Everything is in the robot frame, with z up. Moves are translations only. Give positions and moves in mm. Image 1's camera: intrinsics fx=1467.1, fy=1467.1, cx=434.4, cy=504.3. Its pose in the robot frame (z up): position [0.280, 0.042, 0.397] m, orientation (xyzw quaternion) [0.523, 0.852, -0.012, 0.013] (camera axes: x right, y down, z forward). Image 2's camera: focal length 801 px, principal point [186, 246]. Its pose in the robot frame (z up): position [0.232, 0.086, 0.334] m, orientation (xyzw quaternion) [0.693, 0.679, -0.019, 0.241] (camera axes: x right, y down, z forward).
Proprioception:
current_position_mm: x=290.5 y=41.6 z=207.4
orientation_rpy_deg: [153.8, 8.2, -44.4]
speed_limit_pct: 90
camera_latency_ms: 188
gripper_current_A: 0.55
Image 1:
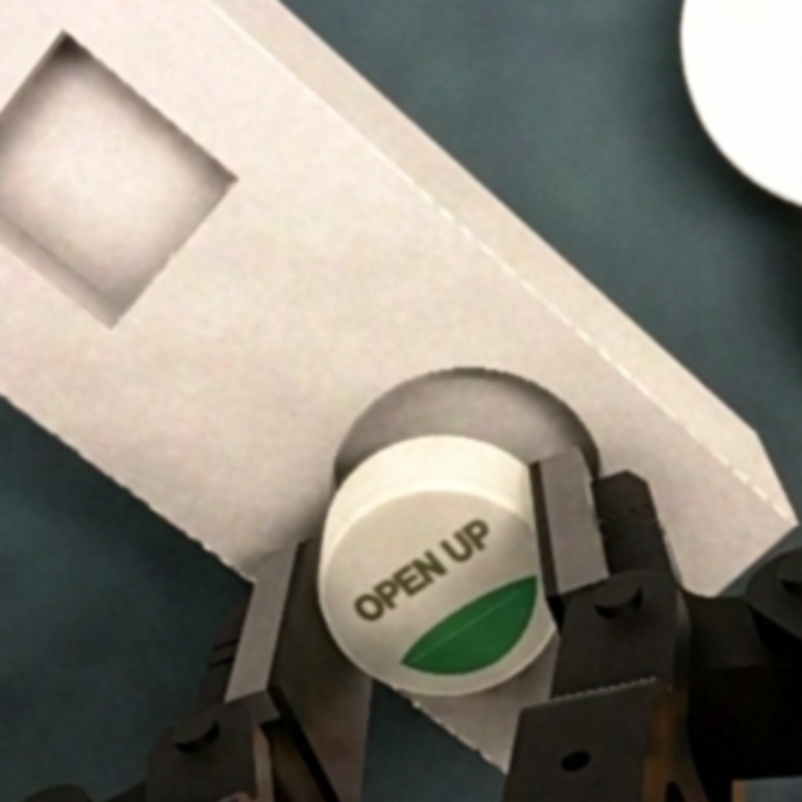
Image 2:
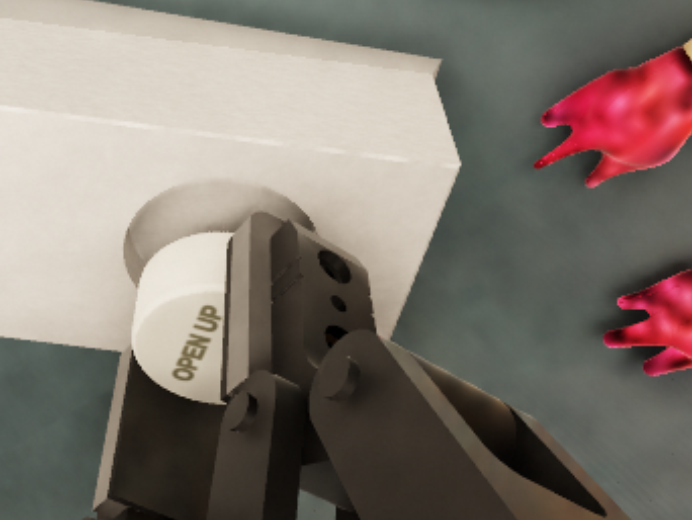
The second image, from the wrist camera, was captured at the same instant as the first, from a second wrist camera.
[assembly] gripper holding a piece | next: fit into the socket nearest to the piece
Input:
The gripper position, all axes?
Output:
x=290.5 y=41.6 z=207.4
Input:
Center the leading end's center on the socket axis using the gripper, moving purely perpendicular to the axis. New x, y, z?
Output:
x=284.7 y=42.5 z=209.7
